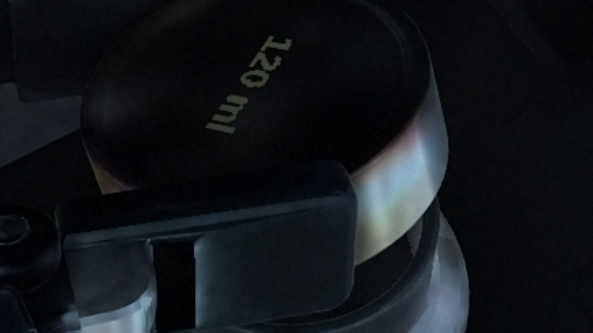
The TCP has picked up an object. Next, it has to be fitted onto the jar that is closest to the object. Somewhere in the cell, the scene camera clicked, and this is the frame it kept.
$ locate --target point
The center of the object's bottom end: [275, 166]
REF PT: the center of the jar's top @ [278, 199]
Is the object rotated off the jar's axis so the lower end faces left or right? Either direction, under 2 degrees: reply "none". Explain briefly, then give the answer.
Lower end at [275, 166]
10 mm back along its center line: [260, 117]
If it were straight, that would be at [278, 125]
The difference has a component of 18.0 px left
At about 7.17 px/mm, that's 18.0 / 7.17 = 2.5 mm
Its back end leans asin(2.5 / 10) = 14° that way, so its lower end points right
Final answer: right
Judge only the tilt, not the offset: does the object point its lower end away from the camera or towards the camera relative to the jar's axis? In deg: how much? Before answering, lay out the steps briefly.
Lower end at [275, 166]
10 mm back along its center line: [260, 117]
If it were straight, that would be at [278, 125]
The difference has a component of 9.8 px away from the camera
At about 5.78 px/mm, that's 9.8 / 5.78 = 1.7 mm
Its back end leans asin(1.7 / 10) = 10° that way, so its lower end points towards the camera
Final answer: 10 degrees towards
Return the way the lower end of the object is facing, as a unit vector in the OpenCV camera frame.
[0.25, 0.74, 0.63]
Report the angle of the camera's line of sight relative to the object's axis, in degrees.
47
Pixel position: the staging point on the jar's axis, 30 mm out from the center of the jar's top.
[286, 75]
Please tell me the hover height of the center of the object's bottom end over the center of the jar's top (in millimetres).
8.8
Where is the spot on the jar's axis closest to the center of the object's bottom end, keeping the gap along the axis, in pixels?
[280, 164]
